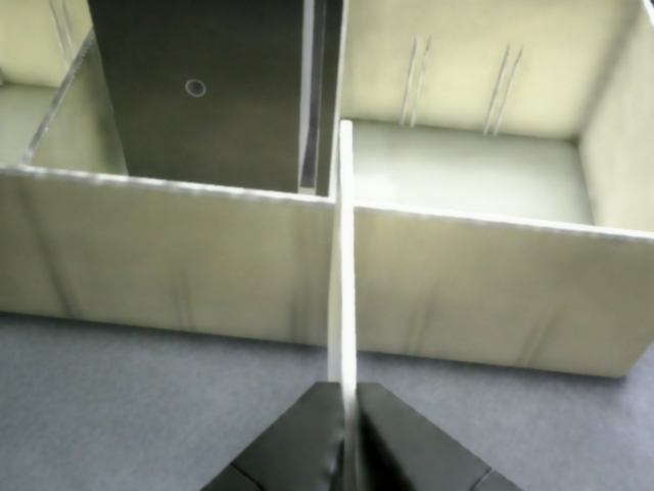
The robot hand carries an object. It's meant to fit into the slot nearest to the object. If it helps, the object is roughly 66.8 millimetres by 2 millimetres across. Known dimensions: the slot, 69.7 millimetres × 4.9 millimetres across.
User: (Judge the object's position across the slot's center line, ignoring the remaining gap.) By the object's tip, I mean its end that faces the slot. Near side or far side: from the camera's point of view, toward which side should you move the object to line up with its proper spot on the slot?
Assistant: Far side
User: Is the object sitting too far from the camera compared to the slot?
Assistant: No
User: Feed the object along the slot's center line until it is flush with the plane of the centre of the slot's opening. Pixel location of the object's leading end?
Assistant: (350, 101)
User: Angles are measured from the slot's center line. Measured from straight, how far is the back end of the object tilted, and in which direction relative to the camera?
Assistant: 4.1°, away from the camera
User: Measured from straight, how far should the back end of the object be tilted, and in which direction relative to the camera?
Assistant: 4.1°, toward the camera
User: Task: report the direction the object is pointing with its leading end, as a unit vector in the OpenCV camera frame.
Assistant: [0.01, -0.81, 0.58]
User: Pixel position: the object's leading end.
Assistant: (338, 225)
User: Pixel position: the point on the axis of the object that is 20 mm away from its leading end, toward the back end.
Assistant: (338, 299)
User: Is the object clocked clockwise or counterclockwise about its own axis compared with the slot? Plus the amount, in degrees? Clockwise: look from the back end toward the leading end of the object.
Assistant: 0.9° counterclockwise
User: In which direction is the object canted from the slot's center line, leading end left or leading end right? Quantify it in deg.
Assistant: 4.8° left
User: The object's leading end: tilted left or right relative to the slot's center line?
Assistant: Left
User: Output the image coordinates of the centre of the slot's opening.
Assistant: (310, 99)
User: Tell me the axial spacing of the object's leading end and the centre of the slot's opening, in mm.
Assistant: 45.9
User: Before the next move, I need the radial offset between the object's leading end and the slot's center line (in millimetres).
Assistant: 11.0
